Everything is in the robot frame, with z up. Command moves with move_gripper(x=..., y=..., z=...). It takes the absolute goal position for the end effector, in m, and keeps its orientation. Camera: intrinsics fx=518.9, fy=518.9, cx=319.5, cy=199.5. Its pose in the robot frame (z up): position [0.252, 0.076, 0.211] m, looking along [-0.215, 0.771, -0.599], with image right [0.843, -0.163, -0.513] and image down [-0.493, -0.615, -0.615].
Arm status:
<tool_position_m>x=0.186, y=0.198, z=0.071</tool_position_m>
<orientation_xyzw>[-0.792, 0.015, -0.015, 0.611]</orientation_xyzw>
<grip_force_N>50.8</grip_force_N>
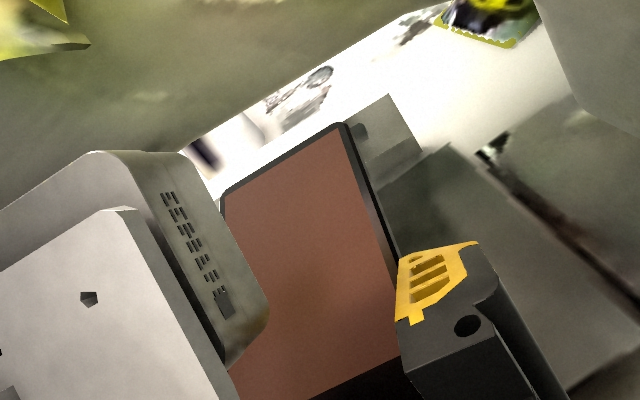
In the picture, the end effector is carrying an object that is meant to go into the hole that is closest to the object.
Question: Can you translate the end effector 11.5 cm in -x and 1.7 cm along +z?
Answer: move_gripper(x=0.071, y=0.198, z=0.088)
